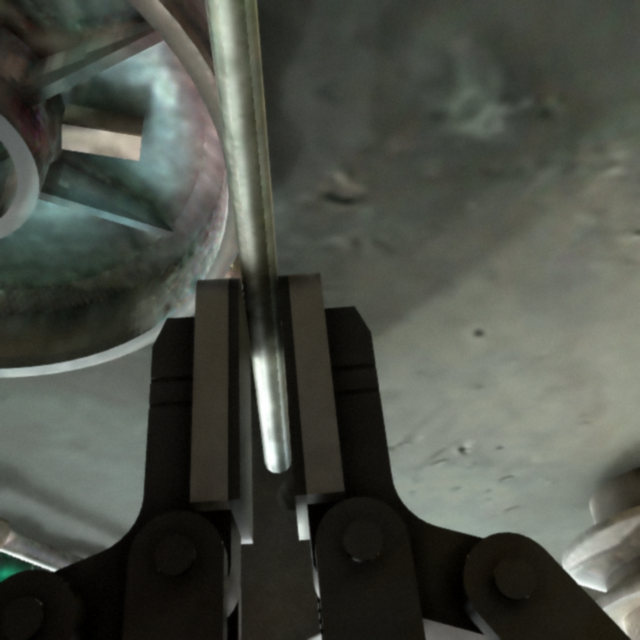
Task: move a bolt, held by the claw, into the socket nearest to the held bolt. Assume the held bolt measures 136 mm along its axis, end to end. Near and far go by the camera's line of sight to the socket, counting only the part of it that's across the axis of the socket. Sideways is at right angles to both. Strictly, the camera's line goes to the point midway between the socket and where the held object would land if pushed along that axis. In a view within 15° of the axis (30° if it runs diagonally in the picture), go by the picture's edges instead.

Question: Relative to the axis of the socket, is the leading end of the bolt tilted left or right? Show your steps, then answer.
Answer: Leading end at [278, 461]
50 mm back along its center line: [262, 314]
If it were straight, that would be at [217, 323]
The difference has a component of 45.6 px right
At about 5.96 px/mm, that's 45.6 / 5.96 = 7.7 mm
Its tail end leans asin(7.7 / 50) = 9° that way, so its leading end points left
=> left
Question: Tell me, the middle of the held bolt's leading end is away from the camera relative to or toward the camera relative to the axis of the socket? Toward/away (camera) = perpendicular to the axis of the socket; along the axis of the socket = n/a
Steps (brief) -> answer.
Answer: Leading end at [278, 461], socket at [294, 493]
Gap along the axis ≈ 19.8 mm
Pushed straight in, it lands at [295, 499]
Its miss has a component of 5.7 px toward the camera
Scale that way ≈ 3.78 px/mm
Offset = 5.7 / 3.78 = 1.5 mm
=> toward
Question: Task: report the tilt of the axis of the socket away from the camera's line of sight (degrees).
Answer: 28
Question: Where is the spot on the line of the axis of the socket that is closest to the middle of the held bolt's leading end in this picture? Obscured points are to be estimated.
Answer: [277, 455]
